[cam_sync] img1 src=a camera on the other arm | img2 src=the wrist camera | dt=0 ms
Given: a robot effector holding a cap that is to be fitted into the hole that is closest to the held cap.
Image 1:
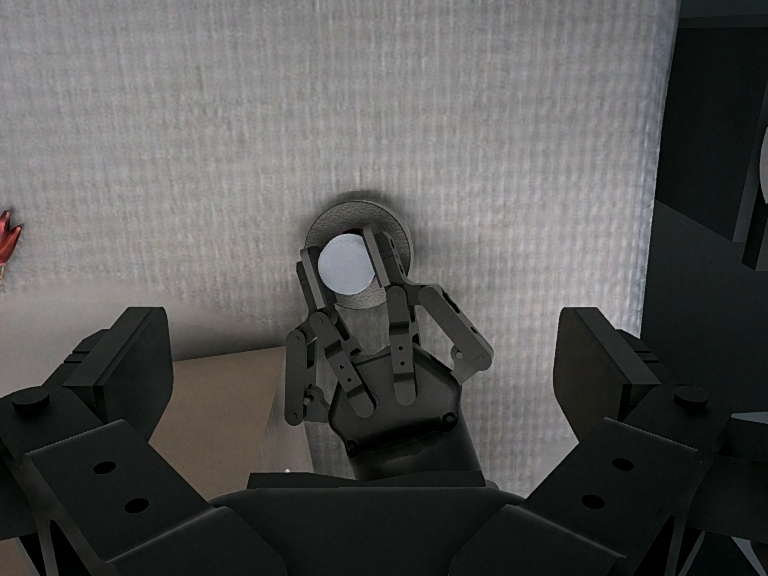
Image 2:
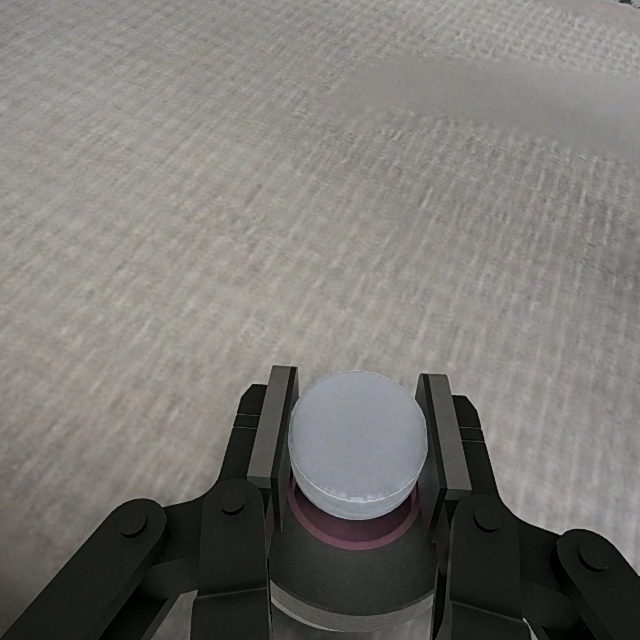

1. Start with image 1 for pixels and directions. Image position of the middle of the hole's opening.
(356, 256)

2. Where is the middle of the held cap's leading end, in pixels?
(350, 260)

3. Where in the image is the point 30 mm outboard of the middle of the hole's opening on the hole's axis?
(344, 262)

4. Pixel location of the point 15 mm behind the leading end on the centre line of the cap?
(346, 267)

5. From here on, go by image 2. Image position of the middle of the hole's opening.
(354, 480)

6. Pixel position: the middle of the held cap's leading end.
(354, 454)

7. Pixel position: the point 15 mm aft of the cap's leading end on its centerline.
(357, 431)

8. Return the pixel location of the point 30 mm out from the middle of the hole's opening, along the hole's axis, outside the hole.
(360, 418)

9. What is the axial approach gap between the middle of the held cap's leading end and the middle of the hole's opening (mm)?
14.2 mm

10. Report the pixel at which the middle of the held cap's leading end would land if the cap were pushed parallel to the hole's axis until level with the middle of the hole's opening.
(352, 481)

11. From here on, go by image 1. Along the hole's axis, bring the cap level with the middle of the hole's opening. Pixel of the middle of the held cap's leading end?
(355, 257)

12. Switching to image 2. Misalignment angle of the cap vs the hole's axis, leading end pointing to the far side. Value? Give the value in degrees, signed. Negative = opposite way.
10

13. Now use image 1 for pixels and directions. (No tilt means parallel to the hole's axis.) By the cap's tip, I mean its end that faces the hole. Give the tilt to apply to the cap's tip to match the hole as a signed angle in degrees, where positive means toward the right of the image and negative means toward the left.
+3°

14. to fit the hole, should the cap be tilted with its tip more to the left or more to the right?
right
